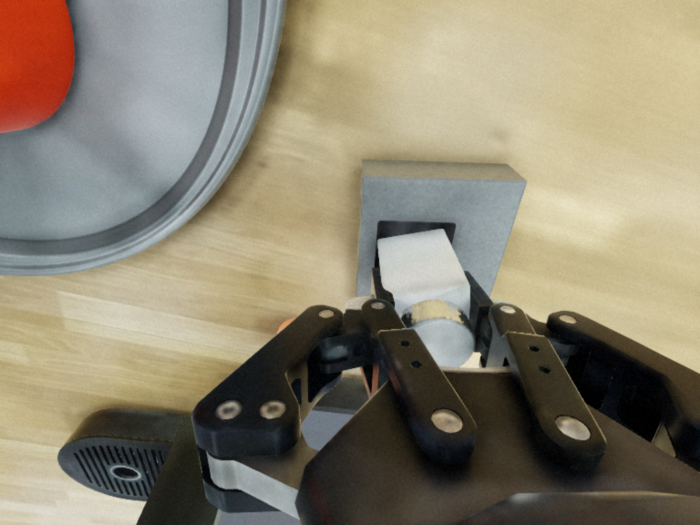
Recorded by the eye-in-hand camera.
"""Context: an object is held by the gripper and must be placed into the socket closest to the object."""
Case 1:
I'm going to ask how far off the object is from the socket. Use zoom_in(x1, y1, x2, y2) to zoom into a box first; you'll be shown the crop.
zoom_in(280, 190, 530, 440)
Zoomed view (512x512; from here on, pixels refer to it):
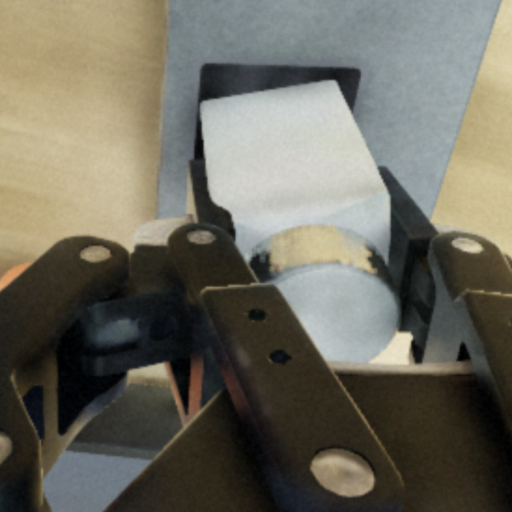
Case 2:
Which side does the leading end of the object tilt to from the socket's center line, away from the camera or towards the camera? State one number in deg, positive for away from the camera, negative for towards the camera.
1.1
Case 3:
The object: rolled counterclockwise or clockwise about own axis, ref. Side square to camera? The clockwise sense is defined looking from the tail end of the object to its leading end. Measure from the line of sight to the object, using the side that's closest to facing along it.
Clockwise
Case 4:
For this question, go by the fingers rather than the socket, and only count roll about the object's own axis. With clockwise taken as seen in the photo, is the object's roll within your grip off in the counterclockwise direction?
Yes
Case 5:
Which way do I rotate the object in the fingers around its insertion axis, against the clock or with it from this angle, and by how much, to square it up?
With the clock, 12.3°
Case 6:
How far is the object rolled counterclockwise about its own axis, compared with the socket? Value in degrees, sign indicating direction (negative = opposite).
12.9
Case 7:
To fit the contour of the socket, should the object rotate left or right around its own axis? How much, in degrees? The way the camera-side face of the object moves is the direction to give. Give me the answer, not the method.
Right, 12.9 degrees
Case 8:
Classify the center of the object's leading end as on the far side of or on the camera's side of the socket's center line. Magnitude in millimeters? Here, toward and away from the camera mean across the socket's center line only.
Far side, 2 mm
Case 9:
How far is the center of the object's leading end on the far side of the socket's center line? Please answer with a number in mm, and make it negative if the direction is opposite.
2
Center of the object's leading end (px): [273, 145]
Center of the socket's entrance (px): [271, 133]
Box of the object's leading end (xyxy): [199, 77, 342, 205]
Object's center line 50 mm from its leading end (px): [306, 273]
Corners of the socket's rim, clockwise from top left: [201, 63], [362, 68], [334, 196], [190, 191]
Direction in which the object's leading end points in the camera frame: [0.02, -0.54, 0.84]
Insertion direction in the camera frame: [0.02, -0.55, 0.83]
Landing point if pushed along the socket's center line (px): [272, 140]
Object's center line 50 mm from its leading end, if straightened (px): [306, 277]
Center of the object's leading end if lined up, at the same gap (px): [272, 137]
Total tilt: 1.1 degrees
